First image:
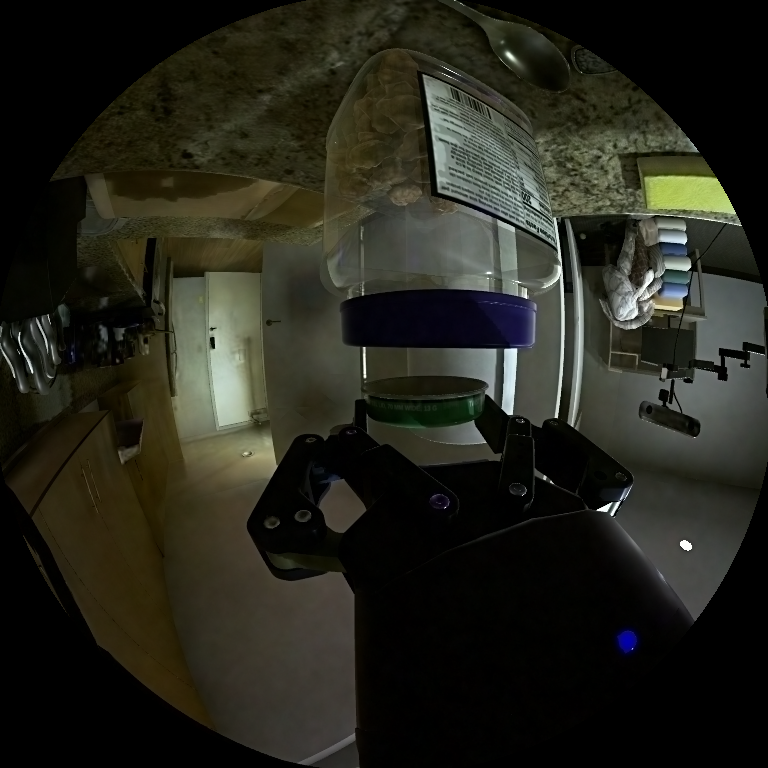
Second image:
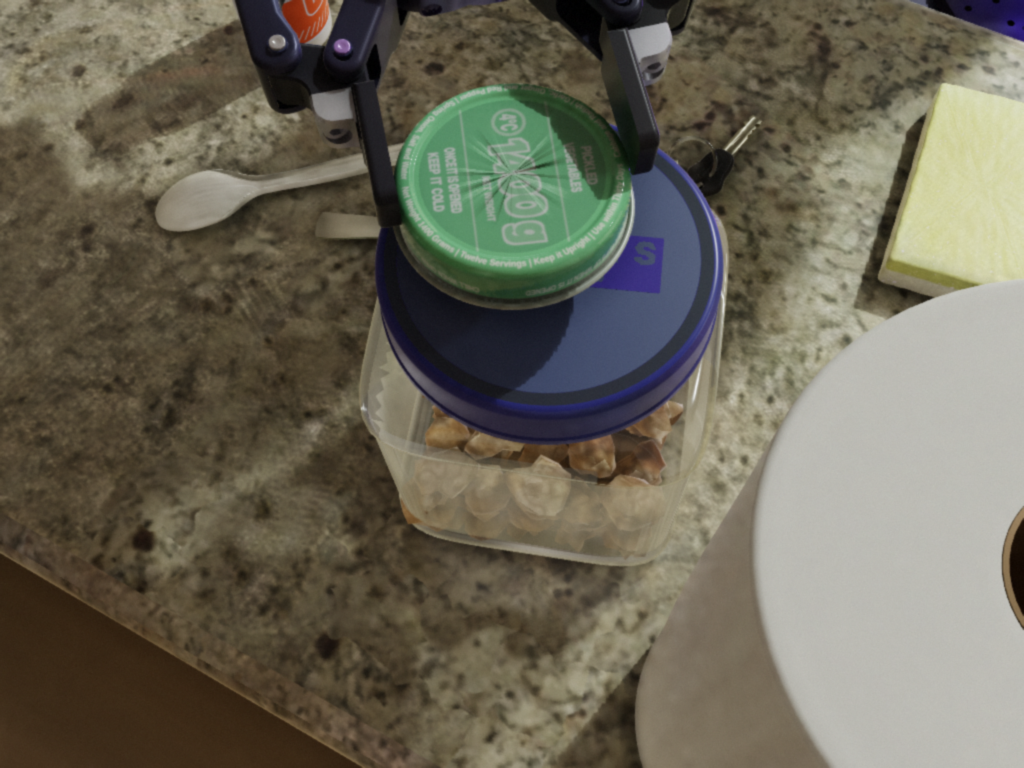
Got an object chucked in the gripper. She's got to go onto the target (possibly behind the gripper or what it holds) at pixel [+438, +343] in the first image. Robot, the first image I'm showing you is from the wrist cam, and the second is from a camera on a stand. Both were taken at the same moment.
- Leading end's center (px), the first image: [424, 383]
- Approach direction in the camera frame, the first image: [-0.02, -0.98, -0.18]
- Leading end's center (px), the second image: [512, 205]
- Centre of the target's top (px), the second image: [548, 253]
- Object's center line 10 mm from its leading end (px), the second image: [512, 185]
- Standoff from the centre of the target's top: 22.9 mm
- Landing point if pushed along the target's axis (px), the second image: [515, 243]
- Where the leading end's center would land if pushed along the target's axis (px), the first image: [424, 344]
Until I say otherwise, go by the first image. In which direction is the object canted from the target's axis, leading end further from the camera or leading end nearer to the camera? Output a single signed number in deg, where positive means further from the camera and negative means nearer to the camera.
1
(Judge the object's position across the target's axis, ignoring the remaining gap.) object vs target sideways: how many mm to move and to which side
8.1 mm, right
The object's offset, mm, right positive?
-8.1 mm
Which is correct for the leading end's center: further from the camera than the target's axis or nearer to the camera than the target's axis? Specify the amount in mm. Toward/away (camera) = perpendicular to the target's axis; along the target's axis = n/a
8.0 mm nearer
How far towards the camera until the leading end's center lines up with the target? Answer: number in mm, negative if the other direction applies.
-8.0
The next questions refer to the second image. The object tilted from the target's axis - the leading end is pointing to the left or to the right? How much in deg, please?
1° left
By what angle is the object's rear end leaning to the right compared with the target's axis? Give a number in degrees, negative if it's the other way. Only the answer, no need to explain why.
1
